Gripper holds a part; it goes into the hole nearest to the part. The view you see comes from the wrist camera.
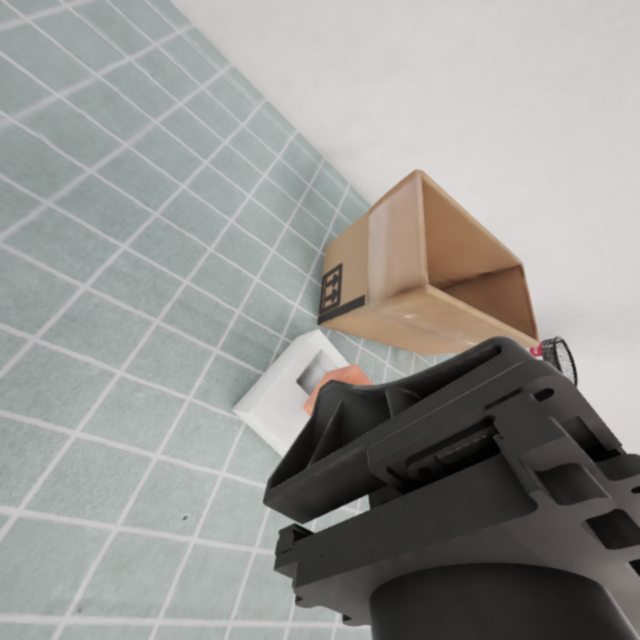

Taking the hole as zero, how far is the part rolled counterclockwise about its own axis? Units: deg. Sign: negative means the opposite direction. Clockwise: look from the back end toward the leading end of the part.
-0.9

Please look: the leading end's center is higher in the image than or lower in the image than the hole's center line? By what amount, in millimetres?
Lower, 18.9 mm

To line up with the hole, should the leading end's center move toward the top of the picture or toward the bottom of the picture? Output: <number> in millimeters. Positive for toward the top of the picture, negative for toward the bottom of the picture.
18.9

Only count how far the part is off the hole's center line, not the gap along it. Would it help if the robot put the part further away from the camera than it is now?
Yes

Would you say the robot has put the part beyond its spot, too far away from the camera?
No
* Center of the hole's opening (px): (323, 379)
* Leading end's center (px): (330, 404)
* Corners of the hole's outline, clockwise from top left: (321, 348), (347, 378), (325, 413), (295, 381)
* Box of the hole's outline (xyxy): [295, 348, 347, 413]
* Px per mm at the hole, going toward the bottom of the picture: 1.2
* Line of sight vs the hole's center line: 34.7°
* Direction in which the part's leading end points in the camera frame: [-0.57, 0.31, 0.76]
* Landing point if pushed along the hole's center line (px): (320, 404)
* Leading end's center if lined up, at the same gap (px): (333, 379)
